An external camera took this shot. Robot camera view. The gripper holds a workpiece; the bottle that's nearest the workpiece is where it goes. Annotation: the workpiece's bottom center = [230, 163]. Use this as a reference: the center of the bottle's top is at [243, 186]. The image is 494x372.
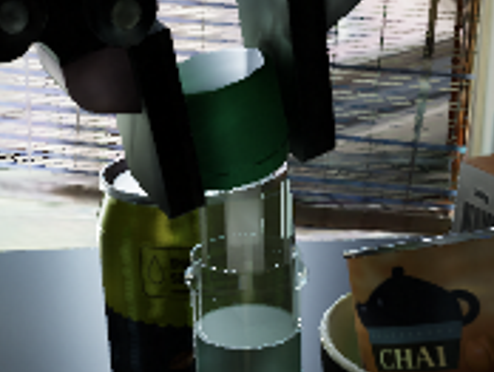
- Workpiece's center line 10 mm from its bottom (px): [219, 117]
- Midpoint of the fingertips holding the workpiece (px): [230, 165]
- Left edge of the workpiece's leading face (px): [171, 176]
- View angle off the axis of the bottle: 73 deg
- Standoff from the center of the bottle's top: 6 mm
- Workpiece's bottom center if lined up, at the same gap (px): [242, 158]
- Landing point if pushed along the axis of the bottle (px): [231, 192]
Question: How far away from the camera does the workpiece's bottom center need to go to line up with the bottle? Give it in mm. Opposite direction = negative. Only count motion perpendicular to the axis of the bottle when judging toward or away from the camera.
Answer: +3
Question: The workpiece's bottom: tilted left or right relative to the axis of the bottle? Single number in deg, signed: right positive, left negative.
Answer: +10
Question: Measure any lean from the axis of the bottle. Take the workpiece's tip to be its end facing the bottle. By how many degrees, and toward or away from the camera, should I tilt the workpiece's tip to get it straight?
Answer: 9 degrees, toward the camera.
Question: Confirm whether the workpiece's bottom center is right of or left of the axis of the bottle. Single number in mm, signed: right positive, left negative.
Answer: -3
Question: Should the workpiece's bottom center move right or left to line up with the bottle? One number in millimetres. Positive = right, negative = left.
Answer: +3
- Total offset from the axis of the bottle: 4 mm
